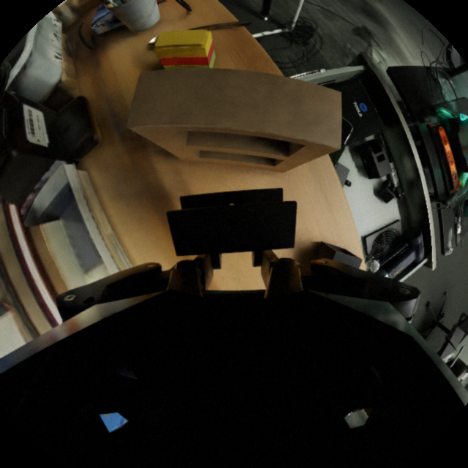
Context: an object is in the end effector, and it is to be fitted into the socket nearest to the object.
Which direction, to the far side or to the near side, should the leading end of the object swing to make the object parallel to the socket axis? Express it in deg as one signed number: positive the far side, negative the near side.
15
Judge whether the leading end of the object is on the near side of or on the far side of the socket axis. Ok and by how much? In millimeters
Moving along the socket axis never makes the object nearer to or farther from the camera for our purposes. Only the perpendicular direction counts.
Hard to tell from this view: probably between 7 mm to the near side and 5 mm to the far side. I'd look again from closer, or from another side.
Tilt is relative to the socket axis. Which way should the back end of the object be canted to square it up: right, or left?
It should be canted left.
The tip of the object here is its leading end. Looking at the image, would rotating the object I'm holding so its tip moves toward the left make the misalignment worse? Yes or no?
Yes
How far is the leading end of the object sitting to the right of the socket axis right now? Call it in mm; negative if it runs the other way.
0
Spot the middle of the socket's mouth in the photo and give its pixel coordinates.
(237, 142)
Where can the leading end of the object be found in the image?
(230, 197)
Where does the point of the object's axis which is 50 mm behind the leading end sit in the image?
(236, 263)
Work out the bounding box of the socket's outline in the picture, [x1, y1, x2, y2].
[169, 130, 306, 157]
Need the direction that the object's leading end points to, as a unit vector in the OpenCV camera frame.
[-0.08, -0.89, -0.44]
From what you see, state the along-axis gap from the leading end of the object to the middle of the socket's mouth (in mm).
37 mm
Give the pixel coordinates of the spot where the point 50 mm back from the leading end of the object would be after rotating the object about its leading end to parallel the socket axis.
(222, 271)
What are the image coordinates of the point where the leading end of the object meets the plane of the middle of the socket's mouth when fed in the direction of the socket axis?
(237, 141)
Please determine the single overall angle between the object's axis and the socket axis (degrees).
19°
